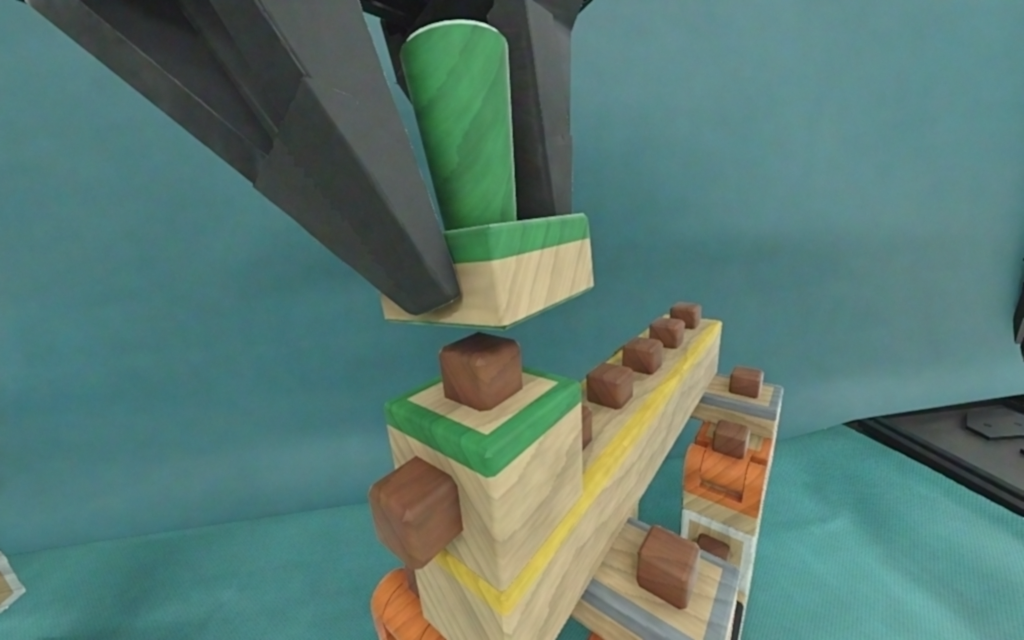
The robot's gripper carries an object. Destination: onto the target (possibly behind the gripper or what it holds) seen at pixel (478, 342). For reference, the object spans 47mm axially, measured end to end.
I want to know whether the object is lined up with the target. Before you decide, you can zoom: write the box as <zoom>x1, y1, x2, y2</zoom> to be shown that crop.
<zoom>300, 0, 690, 390</zoom>
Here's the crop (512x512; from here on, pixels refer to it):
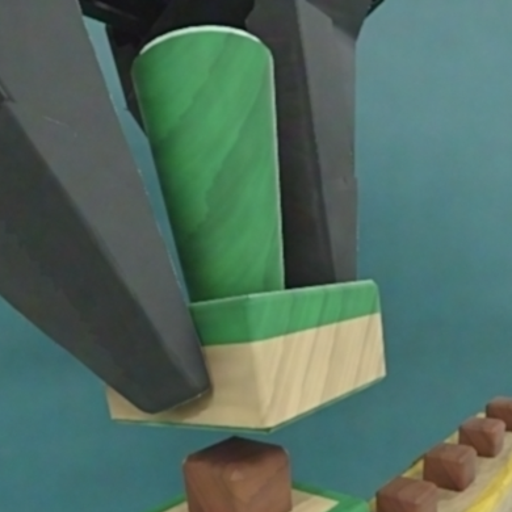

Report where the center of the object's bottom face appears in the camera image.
[252, 401]

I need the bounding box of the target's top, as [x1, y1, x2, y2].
[178, 432, 290, 471]

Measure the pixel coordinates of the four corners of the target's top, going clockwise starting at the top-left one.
[178, 456], [233, 432], [290, 444], [236, 471]

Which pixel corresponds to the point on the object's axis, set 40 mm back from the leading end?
[210, 119]

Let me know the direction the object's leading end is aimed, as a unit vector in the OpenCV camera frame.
[0.14, 0.96, 0.24]

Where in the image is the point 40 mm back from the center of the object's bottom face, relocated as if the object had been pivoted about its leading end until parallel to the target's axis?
[227, 111]

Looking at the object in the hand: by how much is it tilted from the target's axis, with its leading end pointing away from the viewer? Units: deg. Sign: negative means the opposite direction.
-4

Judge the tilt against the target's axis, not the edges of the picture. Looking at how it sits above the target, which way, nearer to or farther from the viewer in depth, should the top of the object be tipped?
Toward the viewer

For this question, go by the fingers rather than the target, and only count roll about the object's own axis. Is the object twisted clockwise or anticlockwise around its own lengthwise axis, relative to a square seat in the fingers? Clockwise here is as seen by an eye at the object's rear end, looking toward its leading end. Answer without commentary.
anticlockwise
